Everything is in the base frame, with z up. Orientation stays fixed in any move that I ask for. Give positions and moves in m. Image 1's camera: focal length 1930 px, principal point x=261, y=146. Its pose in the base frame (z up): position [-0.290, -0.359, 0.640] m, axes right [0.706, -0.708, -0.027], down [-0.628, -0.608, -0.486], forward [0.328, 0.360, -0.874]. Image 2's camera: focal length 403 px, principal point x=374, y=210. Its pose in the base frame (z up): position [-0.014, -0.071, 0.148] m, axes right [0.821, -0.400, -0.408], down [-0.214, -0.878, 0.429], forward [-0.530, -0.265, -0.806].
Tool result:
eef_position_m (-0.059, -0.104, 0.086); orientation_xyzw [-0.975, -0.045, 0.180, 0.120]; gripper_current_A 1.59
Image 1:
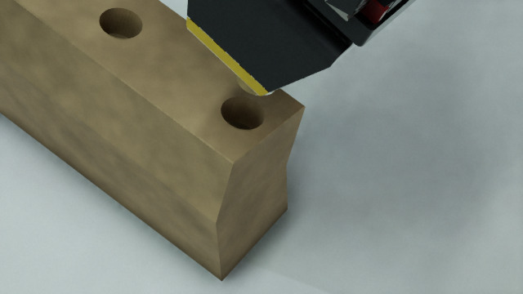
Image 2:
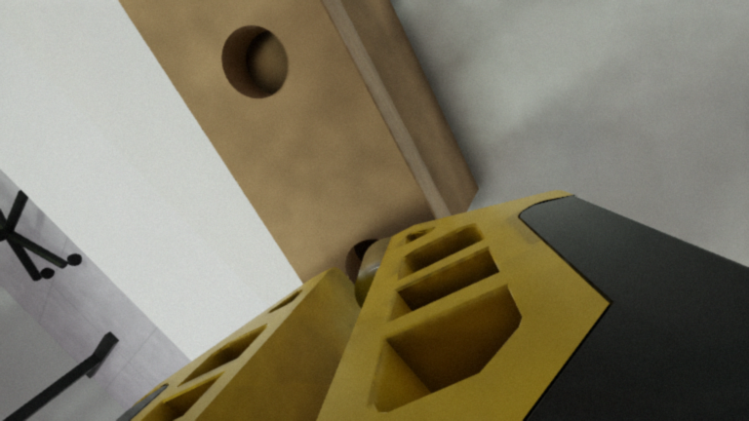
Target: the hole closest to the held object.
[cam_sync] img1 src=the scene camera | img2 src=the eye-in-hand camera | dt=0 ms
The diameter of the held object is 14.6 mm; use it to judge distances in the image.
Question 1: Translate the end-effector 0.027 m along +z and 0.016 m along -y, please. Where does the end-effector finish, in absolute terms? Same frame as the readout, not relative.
(-0.059, -0.120, 0.113)

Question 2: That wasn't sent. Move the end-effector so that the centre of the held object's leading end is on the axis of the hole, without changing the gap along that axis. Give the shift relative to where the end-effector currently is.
(-0.007, -0.003, 0.002)
